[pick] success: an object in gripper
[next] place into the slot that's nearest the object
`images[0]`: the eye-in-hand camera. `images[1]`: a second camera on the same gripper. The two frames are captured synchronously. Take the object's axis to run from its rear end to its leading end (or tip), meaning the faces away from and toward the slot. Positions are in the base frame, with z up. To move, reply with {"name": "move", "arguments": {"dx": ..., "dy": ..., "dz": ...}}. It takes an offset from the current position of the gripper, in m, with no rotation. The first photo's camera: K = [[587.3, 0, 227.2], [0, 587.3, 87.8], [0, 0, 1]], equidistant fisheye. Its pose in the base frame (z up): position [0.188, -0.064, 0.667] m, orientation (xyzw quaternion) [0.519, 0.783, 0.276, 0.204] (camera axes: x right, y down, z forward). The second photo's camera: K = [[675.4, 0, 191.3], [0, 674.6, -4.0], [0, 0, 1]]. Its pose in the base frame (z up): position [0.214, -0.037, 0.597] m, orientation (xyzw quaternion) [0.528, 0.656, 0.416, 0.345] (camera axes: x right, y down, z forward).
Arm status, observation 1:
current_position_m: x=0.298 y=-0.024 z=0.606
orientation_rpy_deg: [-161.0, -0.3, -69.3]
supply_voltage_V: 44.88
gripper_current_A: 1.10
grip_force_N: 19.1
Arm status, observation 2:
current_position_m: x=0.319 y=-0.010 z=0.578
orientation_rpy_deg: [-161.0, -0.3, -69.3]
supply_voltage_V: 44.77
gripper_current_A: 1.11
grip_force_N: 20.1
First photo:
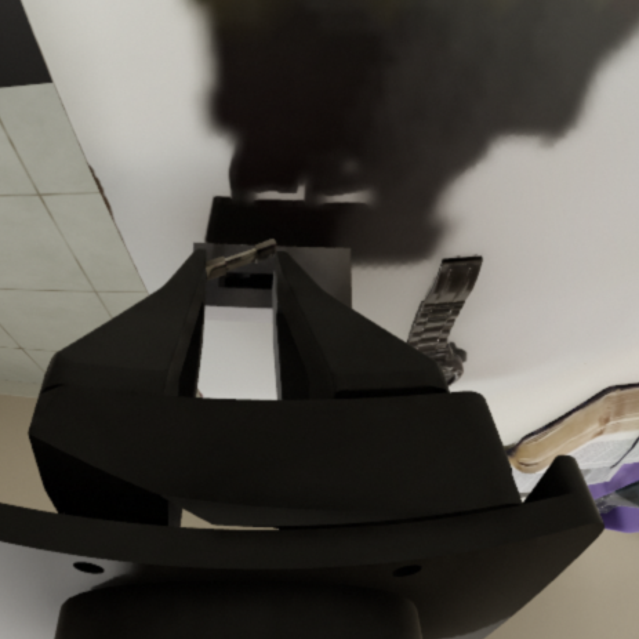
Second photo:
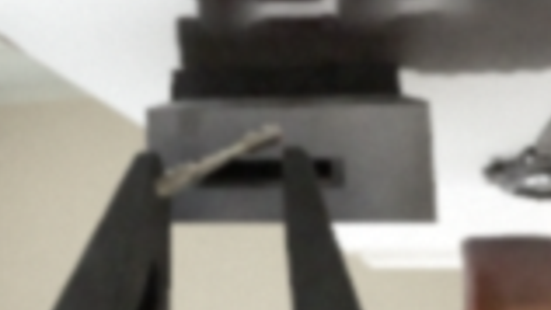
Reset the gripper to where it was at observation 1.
{"name": "move", "arguments": {"dx": -0.021, "dy": -0.014, "dz": 0.028}}
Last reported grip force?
20.1 N
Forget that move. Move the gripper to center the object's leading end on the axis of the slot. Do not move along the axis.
{"name": "move", "arguments": {"dx": -0.001, "dy": 0.007, "dz": 0.003}}
